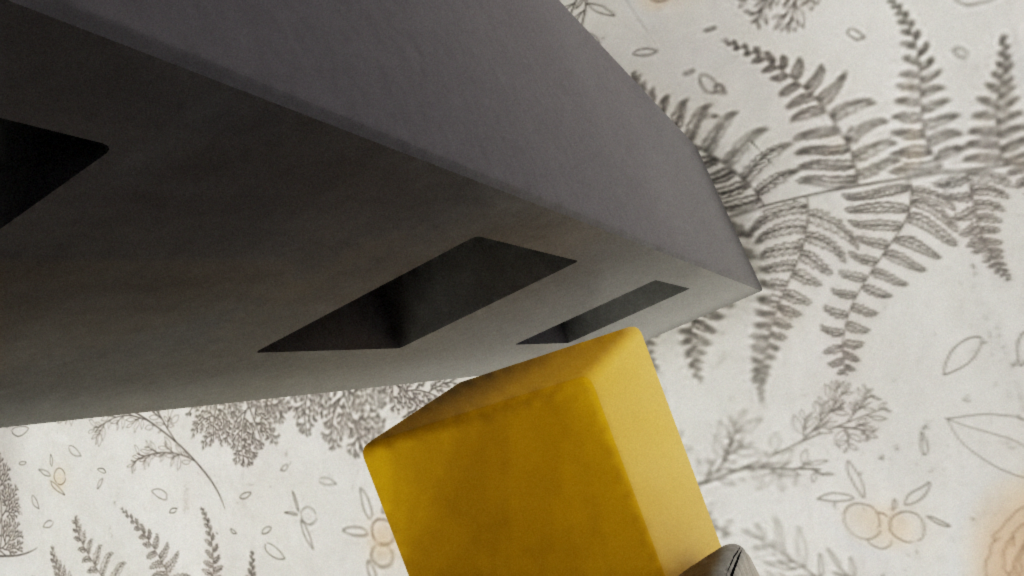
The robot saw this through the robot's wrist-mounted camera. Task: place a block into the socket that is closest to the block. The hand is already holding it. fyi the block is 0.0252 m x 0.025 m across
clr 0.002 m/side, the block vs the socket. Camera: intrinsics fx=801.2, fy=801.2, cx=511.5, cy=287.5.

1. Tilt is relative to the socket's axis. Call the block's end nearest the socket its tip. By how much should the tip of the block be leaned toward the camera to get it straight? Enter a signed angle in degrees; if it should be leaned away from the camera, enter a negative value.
-13.5°

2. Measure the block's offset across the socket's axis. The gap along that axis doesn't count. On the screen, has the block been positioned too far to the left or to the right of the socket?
It has been positioned too far to the right.

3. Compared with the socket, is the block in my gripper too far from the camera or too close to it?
It's too close to the camera.

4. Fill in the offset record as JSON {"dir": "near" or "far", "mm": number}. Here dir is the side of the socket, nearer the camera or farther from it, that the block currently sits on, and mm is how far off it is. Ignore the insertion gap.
{"dir": "near", "mm": 6.0}
